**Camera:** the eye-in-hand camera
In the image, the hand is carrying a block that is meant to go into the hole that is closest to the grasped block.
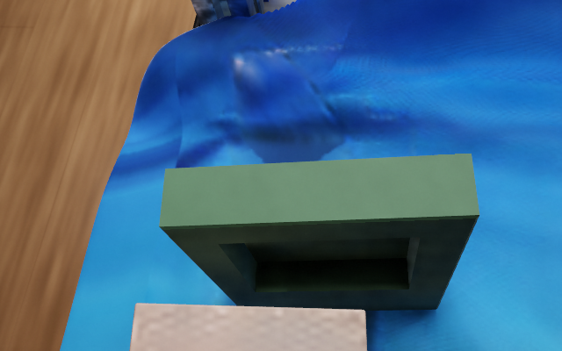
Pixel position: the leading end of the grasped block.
(249, 326)
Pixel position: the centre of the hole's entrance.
(324, 269)
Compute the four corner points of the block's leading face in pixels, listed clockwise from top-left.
(134, 302), (365, 309), (332, 344), (163, 339)
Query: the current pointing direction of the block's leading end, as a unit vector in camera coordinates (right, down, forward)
[0.02, -0.91, 0.41]
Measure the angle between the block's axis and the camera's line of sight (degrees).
80°
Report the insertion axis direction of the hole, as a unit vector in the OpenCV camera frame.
[0.01, -0.91, 0.42]
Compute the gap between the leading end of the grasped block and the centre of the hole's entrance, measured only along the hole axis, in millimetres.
22.1 mm
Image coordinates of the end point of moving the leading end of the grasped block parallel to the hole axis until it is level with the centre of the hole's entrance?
(252, 254)
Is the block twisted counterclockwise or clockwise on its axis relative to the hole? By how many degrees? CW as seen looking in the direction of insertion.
Clockwise, 12°
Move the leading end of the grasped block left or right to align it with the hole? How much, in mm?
Right, 23.4 mm
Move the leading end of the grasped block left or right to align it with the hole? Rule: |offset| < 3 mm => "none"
Right
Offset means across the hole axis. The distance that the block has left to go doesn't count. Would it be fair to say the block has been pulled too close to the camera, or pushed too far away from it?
pulled
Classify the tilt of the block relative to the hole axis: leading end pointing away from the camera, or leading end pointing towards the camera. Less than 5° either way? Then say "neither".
neither
